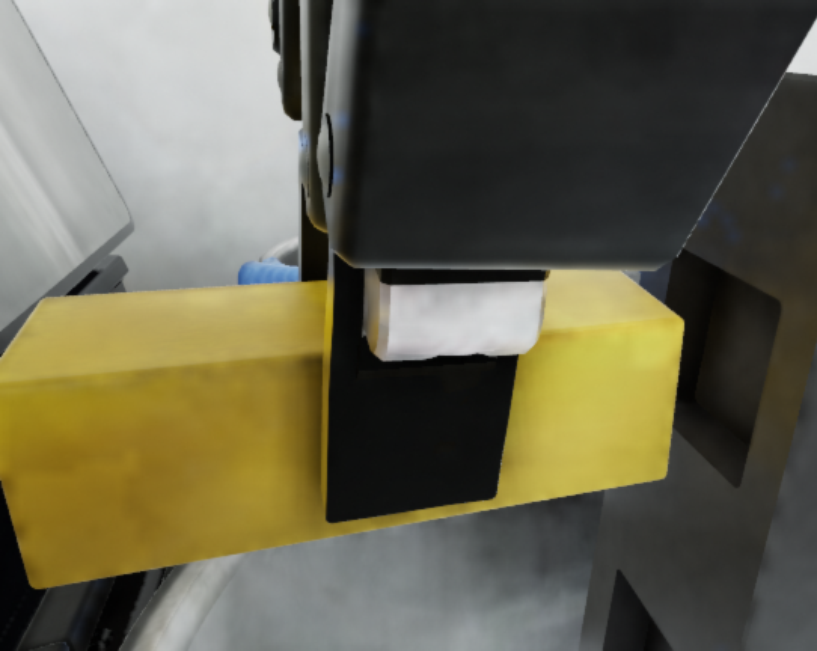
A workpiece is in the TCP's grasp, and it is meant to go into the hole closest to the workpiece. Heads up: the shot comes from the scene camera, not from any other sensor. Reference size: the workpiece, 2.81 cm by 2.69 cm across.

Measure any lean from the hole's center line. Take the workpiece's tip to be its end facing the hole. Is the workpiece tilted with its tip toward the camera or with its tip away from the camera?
It's tilted 3° with its tip toward the camera.
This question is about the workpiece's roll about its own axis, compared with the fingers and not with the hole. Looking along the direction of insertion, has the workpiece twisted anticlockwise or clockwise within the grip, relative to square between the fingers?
anticlockwise
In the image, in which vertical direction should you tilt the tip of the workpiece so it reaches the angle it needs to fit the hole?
Down
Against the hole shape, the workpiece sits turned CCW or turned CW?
CW
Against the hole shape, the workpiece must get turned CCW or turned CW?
CCW
